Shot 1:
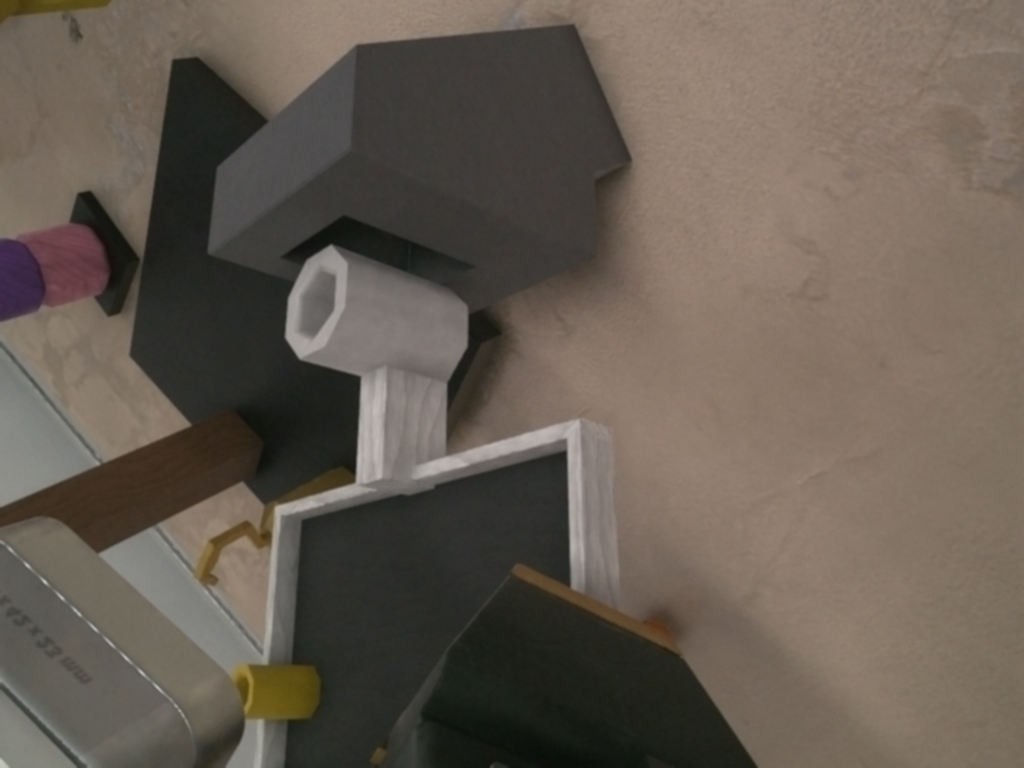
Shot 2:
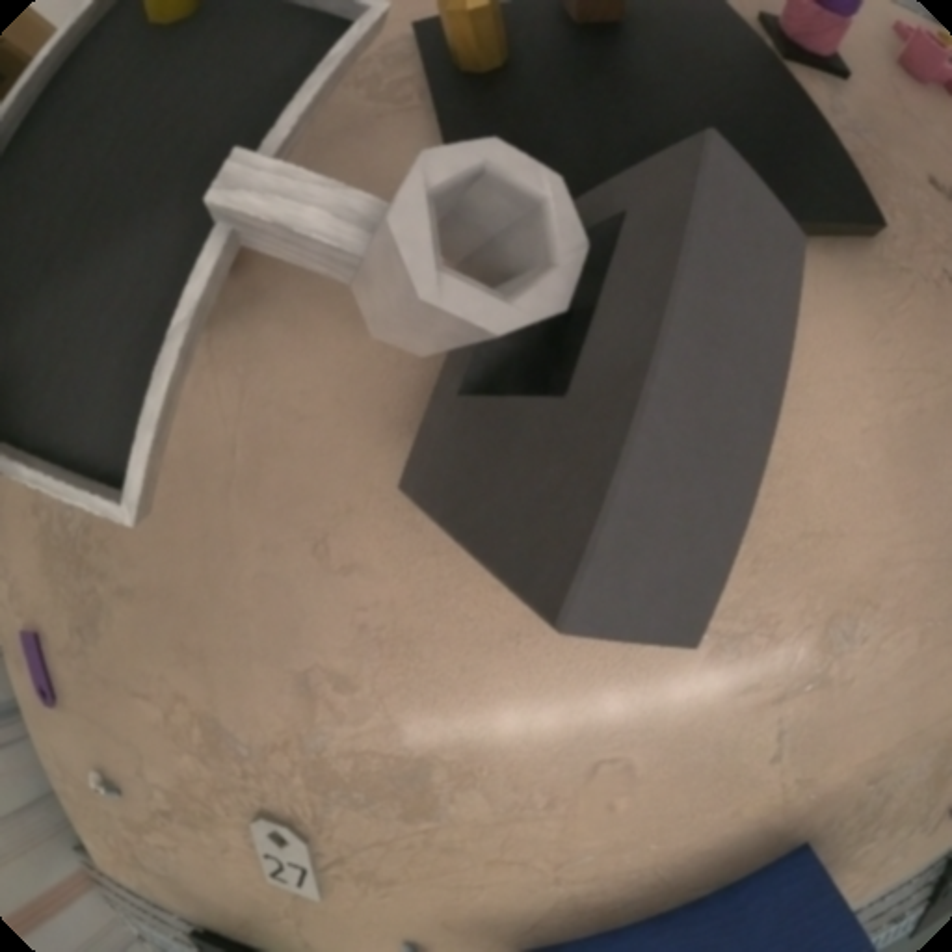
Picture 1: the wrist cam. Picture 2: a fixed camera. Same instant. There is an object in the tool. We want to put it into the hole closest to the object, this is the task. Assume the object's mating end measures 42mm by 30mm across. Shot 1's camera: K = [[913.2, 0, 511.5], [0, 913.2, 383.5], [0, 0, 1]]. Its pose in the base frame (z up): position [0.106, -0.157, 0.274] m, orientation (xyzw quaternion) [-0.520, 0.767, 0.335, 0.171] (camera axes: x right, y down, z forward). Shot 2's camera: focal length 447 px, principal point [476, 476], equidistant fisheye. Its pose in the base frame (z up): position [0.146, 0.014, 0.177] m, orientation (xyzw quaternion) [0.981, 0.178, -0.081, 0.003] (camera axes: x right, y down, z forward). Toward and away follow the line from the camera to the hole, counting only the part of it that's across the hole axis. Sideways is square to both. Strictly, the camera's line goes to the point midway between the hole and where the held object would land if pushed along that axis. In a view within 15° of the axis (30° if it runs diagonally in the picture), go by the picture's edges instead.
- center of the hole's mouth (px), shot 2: [527, 315]
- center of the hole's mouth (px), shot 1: [378, 262]
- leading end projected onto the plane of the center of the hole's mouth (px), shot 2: [525, 302]
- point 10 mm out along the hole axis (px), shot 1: [377, 294]
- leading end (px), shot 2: [518, 298]
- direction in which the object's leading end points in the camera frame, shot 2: [0.86, 0.30, 0.41]
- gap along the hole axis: 1.7 mm
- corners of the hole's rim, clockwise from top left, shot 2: [505, 270], [627, 208], [565, 397], [456, 395]
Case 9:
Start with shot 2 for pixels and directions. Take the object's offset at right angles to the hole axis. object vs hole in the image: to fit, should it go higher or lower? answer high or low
low
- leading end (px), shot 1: [380, 274]
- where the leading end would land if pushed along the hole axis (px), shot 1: [380, 269]
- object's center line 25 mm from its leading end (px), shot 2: [402, 241]
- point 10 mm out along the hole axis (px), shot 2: [481, 291]
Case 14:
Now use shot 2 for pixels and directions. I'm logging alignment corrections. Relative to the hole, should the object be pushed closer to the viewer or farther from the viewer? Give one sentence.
It should be pushed closer to the viewer.
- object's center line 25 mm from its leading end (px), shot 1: [377, 354]
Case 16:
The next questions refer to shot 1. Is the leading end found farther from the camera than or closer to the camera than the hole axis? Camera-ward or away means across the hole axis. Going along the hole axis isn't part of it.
farther
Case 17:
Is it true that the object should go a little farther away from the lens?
No
